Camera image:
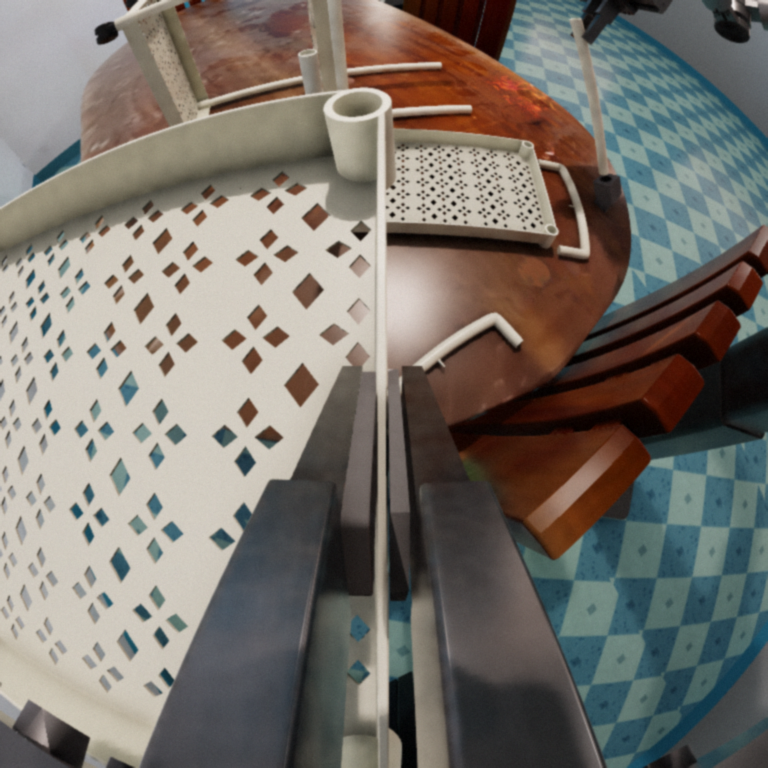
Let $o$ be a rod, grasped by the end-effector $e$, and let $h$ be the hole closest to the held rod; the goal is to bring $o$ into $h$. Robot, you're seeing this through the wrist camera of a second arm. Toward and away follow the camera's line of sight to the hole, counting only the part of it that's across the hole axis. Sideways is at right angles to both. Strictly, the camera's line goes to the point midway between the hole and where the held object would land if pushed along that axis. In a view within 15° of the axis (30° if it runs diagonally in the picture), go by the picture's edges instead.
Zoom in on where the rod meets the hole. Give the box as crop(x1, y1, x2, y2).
crop(540, 120, 640, 220)
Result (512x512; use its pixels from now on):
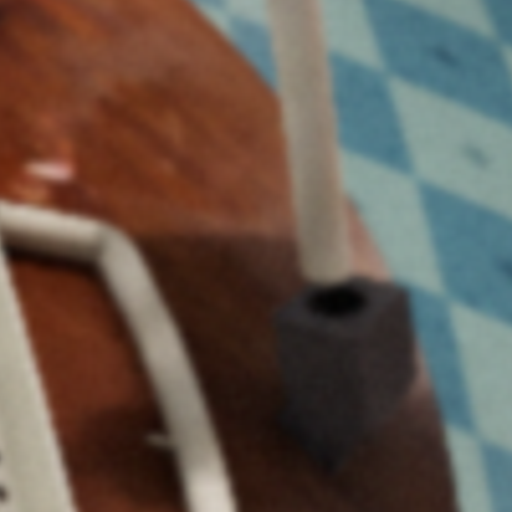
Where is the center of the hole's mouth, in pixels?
(337, 302)
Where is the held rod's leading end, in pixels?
(326, 270)
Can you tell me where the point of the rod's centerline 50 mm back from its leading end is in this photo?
(310, 129)
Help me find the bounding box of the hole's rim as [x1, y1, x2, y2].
[307, 287, 367, 317]
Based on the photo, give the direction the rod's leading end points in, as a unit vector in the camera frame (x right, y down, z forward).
[0.44, 0.46, 0.77]
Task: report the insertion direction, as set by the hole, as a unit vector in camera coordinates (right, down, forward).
[0.46, 0.53, 0.71]
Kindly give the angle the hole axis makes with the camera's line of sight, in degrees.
61°
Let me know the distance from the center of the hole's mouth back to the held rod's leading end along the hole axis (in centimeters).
0.99 cm
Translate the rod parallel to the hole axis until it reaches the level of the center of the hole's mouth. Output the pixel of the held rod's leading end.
(331, 298)
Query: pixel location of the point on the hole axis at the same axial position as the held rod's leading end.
(333, 274)
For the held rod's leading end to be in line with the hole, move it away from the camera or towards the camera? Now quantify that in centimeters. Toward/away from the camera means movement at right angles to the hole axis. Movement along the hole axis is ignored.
Can't tell exactly from this view: somewhere between 1.10 cm towards and 0.30 cm away. A closer look or another angle would help.
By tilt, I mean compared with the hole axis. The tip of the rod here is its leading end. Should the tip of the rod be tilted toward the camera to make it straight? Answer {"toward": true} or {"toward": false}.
{"toward": true}
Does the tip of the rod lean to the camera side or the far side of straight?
It leans to the far side, by 4°.
